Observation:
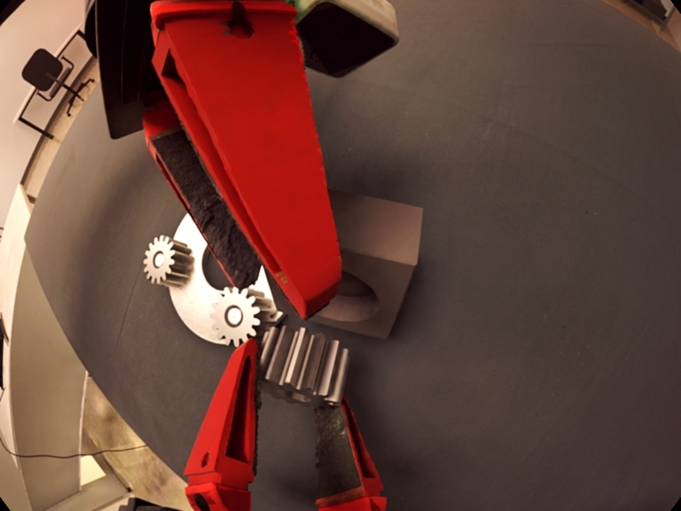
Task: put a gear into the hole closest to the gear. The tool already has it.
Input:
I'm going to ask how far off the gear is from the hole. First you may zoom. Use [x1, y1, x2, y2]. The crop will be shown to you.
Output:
[250, 250, 440, 440]
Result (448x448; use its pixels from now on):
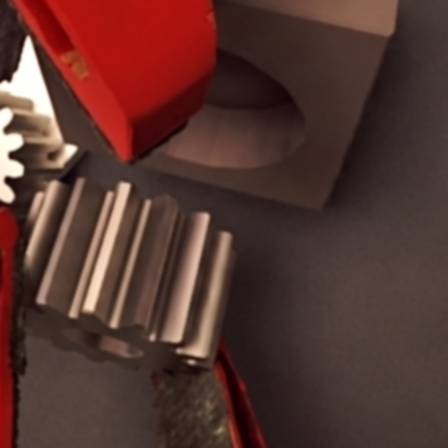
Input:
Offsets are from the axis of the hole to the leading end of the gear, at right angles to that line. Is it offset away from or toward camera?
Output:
Away
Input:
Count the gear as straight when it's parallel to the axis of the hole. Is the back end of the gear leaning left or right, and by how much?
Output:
Right, 3°
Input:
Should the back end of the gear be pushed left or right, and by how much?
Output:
Left, 3°
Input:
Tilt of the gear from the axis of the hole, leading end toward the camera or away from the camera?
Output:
away
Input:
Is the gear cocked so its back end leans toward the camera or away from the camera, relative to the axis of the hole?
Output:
toward
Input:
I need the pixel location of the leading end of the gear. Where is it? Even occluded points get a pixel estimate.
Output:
[134, 229]
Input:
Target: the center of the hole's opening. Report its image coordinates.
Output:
[190, 109]
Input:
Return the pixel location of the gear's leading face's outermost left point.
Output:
[35, 198]
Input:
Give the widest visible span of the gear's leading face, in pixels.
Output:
206 px
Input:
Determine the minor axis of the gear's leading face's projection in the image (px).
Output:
78 px
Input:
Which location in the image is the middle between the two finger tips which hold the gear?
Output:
[114, 278]
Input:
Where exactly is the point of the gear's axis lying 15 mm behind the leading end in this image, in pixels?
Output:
[115, 295]
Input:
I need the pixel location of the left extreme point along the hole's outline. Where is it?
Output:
[80, 69]
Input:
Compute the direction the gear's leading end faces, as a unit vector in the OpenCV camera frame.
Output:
[0.19, -0.72, 0.66]
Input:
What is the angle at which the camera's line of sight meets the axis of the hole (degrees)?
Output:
60°
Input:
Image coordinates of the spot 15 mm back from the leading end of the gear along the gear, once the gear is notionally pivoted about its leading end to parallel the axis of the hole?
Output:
[111, 295]
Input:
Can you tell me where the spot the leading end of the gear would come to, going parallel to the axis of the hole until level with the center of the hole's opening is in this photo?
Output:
[163, 148]
